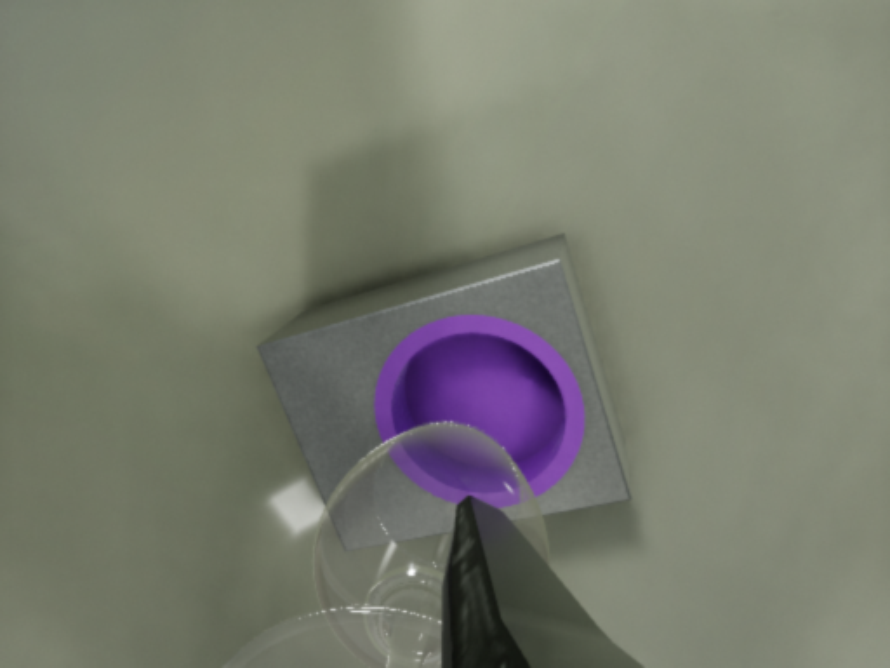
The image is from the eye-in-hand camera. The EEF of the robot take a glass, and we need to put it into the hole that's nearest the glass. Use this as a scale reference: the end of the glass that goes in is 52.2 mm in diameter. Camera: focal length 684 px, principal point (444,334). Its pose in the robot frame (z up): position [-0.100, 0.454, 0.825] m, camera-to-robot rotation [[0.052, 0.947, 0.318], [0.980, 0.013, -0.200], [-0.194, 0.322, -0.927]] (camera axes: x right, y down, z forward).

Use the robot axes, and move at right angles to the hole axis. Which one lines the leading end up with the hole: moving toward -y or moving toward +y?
+y
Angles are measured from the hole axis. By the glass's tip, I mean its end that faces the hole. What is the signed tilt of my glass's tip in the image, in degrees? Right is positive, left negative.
-2°
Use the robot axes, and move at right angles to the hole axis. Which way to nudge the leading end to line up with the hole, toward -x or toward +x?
-x
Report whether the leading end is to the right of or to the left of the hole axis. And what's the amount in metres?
left, 0.001 m
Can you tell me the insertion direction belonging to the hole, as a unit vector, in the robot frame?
[0.00, 0.00, -1.00]
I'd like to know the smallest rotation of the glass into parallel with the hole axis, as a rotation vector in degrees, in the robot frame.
[7, 13, 0]
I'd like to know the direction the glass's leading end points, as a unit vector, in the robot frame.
[0.22, -0.12, -0.97]
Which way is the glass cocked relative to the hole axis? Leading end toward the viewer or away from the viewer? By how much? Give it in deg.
away, 14 degrees
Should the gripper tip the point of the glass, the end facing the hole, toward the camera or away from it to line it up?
Toward the camera
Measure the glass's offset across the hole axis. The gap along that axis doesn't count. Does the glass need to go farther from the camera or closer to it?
Closer to the camera, by 24 mm.
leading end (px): (446,494)
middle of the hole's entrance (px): (476,416)
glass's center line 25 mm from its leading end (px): (439,524)
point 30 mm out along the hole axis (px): (459,464)
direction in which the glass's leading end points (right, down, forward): [0.08, -0.11, 0.99]
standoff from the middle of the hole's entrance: 0.009 m
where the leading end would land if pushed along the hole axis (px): (452,478)
